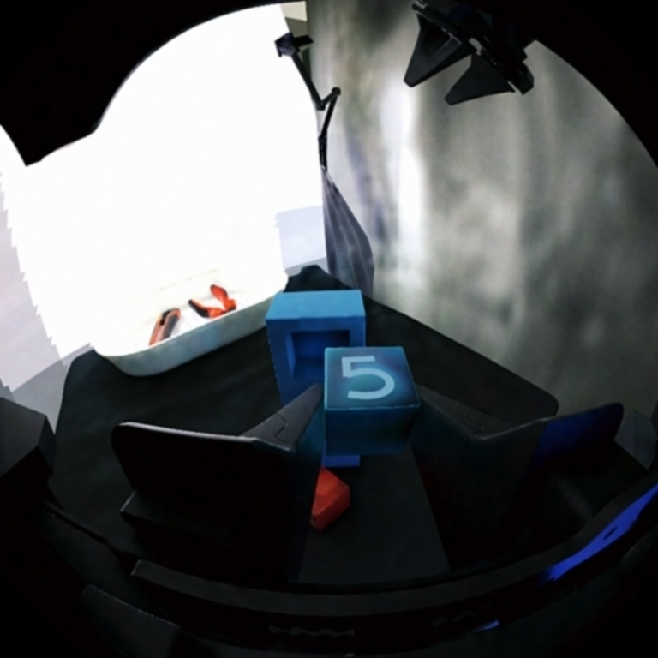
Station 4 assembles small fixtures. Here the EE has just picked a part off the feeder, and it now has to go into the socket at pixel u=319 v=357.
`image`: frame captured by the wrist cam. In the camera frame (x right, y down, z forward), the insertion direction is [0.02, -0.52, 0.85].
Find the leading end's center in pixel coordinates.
[361, 374]
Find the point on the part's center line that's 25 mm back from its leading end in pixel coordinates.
[368, 423]
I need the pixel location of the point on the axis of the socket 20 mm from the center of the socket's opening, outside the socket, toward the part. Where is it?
[316, 383]
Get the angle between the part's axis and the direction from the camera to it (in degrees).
45°
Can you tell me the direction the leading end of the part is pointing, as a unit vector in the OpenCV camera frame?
[-0.01, -0.58, 0.82]
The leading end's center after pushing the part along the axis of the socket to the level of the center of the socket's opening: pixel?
[357, 338]
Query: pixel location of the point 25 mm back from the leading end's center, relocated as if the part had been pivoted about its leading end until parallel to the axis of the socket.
[366, 420]
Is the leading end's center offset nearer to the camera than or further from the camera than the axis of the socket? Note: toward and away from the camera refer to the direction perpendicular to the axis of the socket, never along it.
Nearer
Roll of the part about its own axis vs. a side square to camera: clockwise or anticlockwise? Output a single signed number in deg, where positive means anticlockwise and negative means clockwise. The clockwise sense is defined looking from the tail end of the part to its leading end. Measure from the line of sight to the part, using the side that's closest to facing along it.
-10
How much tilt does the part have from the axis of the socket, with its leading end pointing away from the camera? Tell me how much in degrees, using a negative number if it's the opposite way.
-4
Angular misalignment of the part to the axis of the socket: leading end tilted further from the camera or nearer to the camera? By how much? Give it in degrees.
Nearer, 4°
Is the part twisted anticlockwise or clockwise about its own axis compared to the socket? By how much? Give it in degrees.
Clockwise, 2°
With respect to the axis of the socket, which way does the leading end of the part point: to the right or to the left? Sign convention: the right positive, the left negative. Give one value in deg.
-1
